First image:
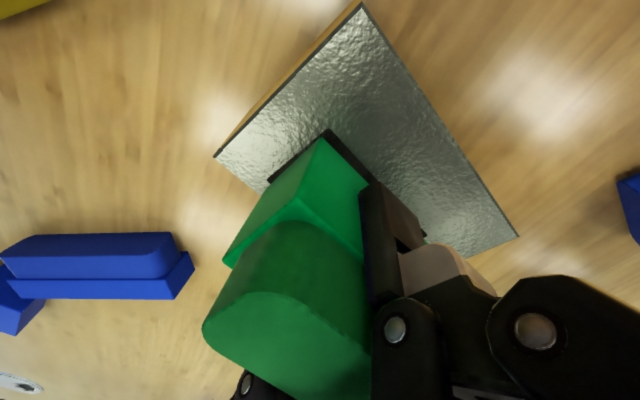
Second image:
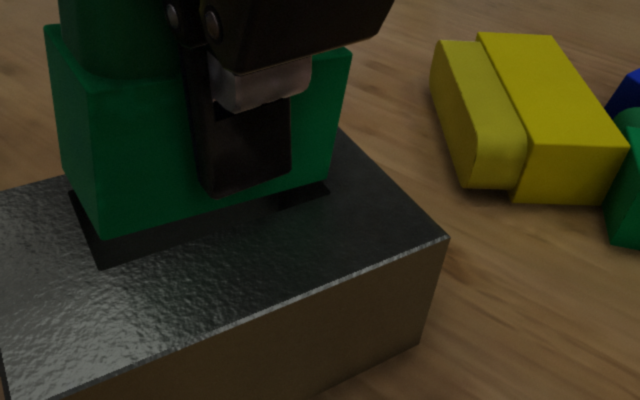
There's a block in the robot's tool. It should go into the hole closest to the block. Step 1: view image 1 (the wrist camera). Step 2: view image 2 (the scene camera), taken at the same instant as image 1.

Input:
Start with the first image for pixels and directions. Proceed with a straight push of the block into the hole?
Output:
Not yet. Tilt the block's tail end 4° right and 5° away from the camera, pivoting on its leading end. Twist it 4° clockwise, as seen from its tail end. Then guide it straight in.
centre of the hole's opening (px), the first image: (351, 209)
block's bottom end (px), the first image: (350, 220)
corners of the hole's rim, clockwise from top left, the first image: (265, 179), (328, 127), (428, 235), (366, 265)
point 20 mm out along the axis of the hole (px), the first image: (352, 245)
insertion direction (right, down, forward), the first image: [0.07, -0.61, 0.79]
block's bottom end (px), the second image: (200, 172)
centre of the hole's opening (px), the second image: (202, 192)
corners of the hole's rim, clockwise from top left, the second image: (66, 191), (278, 132), (332, 193), (98, 272)
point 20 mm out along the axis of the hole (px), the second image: (196, 132)
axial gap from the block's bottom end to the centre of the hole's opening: 6.8 mm
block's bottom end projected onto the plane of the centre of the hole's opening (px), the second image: (202, 191)
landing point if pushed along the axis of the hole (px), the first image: (350, 209)
